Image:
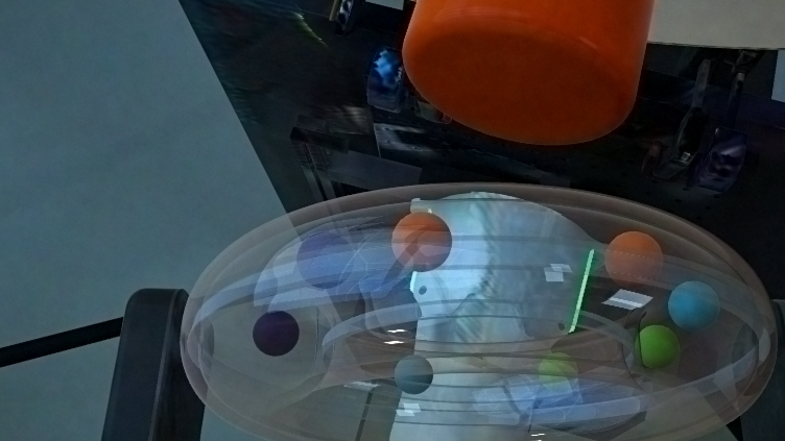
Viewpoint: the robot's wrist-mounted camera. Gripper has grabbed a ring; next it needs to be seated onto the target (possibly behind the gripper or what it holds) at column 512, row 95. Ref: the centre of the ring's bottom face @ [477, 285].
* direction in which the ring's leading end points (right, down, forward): [0.00, -0.90, 0.43]
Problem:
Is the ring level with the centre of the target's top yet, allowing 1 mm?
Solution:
no
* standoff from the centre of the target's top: 33.5 mm
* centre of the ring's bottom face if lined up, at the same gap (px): [463, 282]
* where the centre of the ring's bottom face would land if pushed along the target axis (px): [525, 97]
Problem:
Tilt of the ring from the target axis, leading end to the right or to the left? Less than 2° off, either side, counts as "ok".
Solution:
left
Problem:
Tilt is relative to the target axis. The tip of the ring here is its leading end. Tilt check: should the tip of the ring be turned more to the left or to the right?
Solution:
right
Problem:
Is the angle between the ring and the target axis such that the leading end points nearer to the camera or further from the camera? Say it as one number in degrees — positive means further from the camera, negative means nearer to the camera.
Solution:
5.7
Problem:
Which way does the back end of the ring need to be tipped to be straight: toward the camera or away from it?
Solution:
The back end needs to be tipped away from the camera.
